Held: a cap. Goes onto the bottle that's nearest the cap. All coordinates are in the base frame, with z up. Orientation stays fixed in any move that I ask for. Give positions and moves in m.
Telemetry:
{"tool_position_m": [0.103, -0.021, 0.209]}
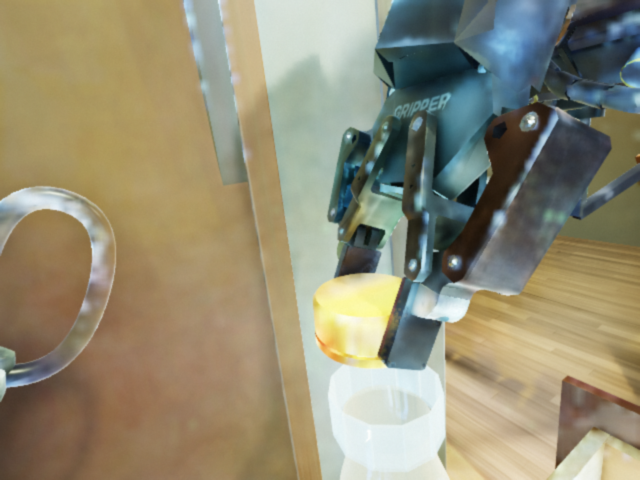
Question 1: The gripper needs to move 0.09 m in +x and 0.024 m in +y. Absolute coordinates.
[0.193, 0.003, 0.209]
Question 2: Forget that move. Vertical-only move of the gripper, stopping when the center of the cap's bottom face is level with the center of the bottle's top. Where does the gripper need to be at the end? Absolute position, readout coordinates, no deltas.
[0.103, -0.021, 0.203]
